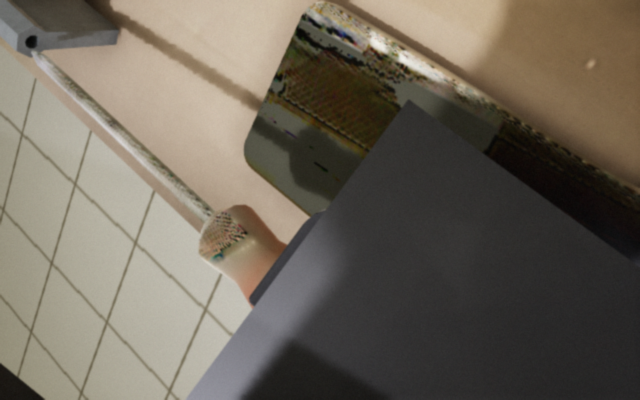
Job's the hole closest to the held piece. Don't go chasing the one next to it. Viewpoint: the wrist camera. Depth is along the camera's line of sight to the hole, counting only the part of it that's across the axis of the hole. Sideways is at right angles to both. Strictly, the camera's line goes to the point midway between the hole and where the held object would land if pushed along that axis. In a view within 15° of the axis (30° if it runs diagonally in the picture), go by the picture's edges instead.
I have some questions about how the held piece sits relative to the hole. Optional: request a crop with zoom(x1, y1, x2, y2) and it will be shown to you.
zoom(0, 20, 100, 120)
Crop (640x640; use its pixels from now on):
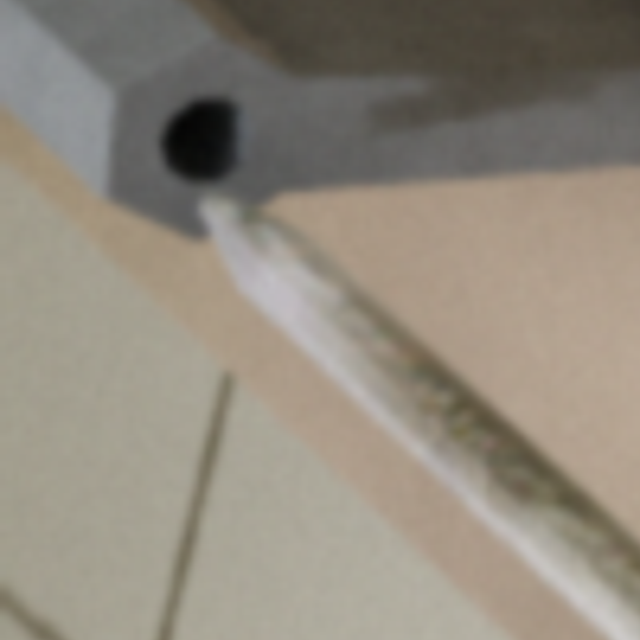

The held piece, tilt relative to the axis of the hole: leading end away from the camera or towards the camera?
Away

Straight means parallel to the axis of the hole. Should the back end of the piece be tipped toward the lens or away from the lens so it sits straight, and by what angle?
Away from the lens, 6°
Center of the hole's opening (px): (207, 140)
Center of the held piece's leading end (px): (216, 207)
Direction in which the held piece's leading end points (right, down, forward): [-0.69, -0.54, 0.48]
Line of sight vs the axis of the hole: 40 degrees
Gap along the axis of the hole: 0.0056 m
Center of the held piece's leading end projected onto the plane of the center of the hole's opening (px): (171, 165)
